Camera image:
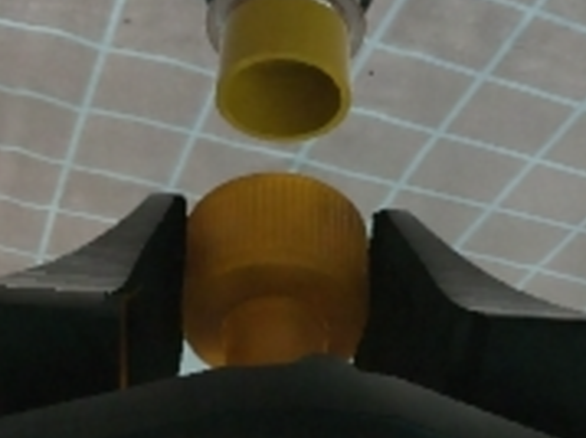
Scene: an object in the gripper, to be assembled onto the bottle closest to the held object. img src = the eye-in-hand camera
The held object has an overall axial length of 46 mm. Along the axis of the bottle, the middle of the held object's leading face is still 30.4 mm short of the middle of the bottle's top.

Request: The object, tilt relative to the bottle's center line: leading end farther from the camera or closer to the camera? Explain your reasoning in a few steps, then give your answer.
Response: Leading end at (275, 241)
20 mm back along its center line: (273, 329)
If it were straight, that would be at (271, 346)
The difference has a component of 13.4 px closer to the camera
At about 3.03 px/mm, that's 13.4 / 3.03 = 4.4 mm
Its rear end leans asin(4.4 / 20) = 13° that way, so its leading end points farther from the camera
So: farther

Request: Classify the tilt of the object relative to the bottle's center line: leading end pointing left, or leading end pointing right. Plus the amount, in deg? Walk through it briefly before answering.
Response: Leading end at (275, 241)
20 mm back along its center line: (273, 329)
If it were straight, that would be at (271, 346)
The difference has a component of 1.8 px right
At about 6.37 px/mm, that's 1.8 / 6.37 = 0.3 mm
Its rear end leans asin(0.3 / 20) = 1° that way, so its leading end points left
So: 1° left

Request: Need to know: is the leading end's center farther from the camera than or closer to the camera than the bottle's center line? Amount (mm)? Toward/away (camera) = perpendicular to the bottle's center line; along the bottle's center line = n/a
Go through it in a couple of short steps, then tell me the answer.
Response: Leading end at (275, 241), bottle at (283, 99)
Gap along the axis ≈ 30.4 mm
Pushed straight on, it lands at (281, 105)
Its miss has a component of 5.9 px farther from the camera
Scale that way ≈ 3.55 px/mm
Offset = 5.9 / 3.55 = 1.7 mm
So: 1.7 mm farther
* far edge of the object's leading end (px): (273, 304)
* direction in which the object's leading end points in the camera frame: [-0.03, -0.69, 0.72]
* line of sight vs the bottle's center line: 49°
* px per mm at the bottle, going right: 5.4
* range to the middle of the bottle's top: 19.5 cm
